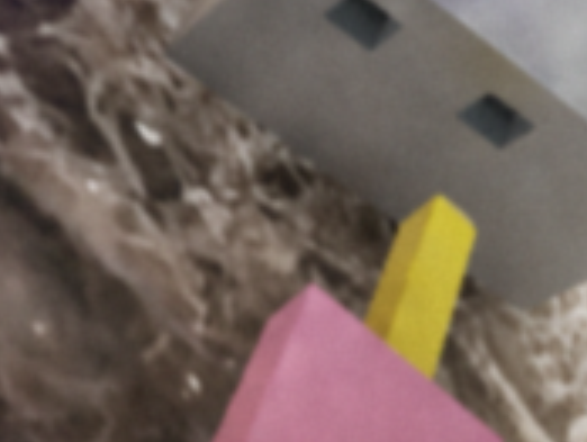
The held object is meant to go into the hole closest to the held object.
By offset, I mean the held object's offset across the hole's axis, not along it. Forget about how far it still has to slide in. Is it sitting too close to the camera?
No
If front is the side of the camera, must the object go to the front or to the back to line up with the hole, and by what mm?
To the front, 5.3 mm.
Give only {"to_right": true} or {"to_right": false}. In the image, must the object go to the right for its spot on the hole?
{"to_right": true}
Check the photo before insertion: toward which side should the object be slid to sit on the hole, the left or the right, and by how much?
The right, 1.9 mm
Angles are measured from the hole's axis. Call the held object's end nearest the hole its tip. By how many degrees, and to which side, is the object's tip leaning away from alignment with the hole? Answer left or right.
2 degrees, left
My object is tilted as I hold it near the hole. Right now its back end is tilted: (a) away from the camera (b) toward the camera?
b
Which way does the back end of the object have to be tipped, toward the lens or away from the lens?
Away from the lens
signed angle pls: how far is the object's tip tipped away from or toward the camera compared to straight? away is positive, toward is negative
+19°
